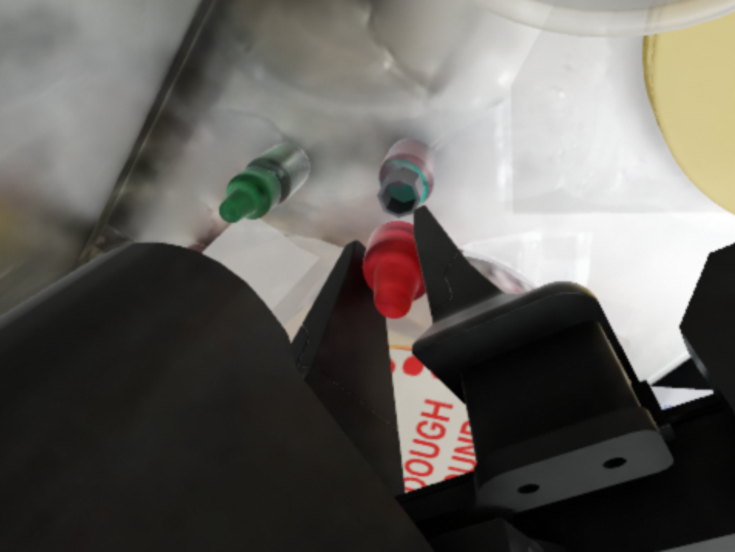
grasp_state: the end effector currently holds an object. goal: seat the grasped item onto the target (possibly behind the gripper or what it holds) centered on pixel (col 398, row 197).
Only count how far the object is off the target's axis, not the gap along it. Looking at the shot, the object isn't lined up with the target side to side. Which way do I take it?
Left

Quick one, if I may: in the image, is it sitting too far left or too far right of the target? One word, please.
right

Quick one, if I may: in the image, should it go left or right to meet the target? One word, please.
left

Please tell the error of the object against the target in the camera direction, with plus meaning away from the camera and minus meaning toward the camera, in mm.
+2.1 mm

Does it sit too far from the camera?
Yes.

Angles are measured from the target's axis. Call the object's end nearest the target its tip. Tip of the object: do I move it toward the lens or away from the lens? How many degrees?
Toward the lens, 2.3°

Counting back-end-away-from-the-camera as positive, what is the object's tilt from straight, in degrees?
-2.3 degrees

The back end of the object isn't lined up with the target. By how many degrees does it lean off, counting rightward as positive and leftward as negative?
+2.3°

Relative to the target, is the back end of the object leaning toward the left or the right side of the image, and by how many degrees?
Toward the right side, 2.3 degrees

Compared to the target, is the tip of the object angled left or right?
Left.
